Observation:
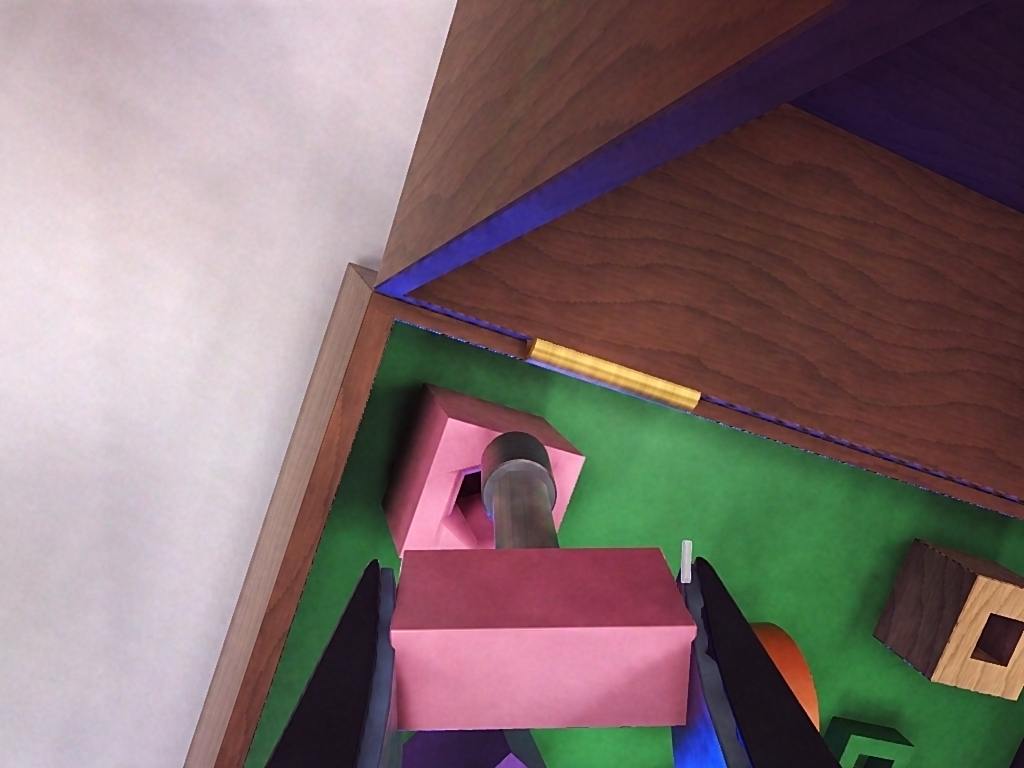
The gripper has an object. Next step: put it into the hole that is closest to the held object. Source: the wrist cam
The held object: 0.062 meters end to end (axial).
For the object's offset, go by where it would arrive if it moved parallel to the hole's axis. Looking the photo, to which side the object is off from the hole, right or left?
Right
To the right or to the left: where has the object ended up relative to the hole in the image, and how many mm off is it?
To the right, 2.5 mm
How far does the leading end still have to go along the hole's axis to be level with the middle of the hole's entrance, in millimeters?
4.9 mm
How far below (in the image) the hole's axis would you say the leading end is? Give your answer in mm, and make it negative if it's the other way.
-9.4
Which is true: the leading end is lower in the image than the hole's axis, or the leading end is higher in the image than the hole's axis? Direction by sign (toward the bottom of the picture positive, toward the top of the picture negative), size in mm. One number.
-9.4
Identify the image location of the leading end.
(515, 463)
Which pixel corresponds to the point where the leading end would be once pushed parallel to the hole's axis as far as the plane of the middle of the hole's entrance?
(507, 454)
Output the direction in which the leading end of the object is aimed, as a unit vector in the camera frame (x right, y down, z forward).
[-0.04, -0.26, 0.97]
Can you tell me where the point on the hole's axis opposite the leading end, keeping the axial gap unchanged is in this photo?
(500, 518)
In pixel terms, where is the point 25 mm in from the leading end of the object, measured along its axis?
(523, 525)
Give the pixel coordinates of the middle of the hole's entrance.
(493, 507)
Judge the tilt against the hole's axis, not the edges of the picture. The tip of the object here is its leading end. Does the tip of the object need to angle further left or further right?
Further left
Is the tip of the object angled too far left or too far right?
Too far right
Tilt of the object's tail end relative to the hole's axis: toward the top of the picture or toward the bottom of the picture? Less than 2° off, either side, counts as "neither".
neither
